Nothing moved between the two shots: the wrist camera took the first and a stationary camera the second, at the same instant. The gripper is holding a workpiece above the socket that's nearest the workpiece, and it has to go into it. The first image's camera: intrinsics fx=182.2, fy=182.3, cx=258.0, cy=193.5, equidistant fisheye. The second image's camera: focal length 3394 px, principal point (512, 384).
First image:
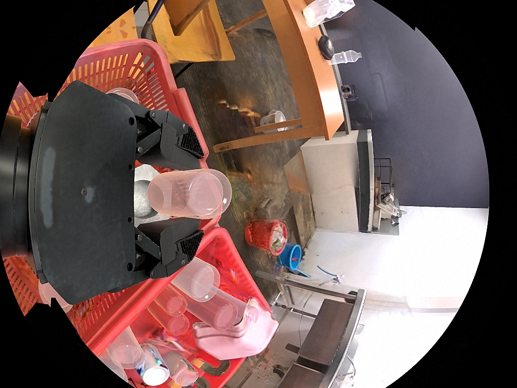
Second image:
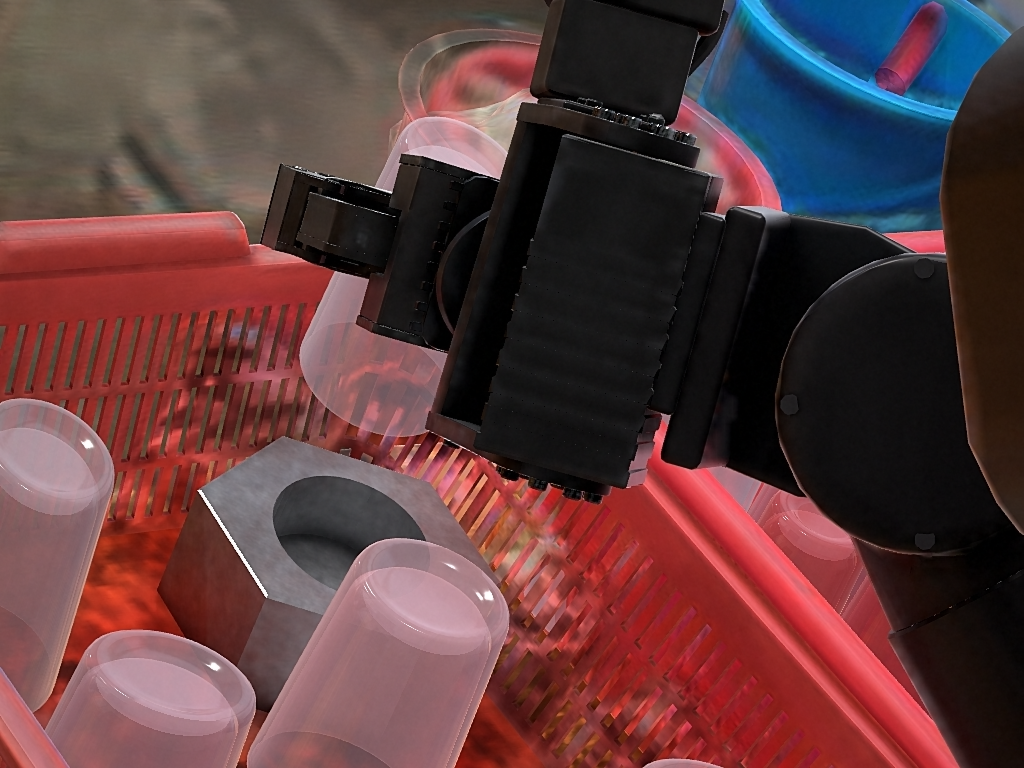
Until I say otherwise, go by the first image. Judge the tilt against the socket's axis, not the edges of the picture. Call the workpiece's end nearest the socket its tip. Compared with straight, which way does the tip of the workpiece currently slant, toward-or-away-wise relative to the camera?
Away from the camera
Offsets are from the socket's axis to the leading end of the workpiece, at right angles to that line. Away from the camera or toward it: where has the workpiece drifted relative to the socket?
Away from it
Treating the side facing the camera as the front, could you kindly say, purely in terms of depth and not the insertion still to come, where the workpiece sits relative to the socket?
Behind it
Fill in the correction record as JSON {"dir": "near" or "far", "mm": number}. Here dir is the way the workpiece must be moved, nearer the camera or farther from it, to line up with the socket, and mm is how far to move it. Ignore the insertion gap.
{"dir": "near", "mm": 19}
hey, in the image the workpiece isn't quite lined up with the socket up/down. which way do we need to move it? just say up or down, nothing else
down
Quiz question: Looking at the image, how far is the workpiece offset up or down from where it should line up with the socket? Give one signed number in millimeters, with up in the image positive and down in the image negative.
+12 mm
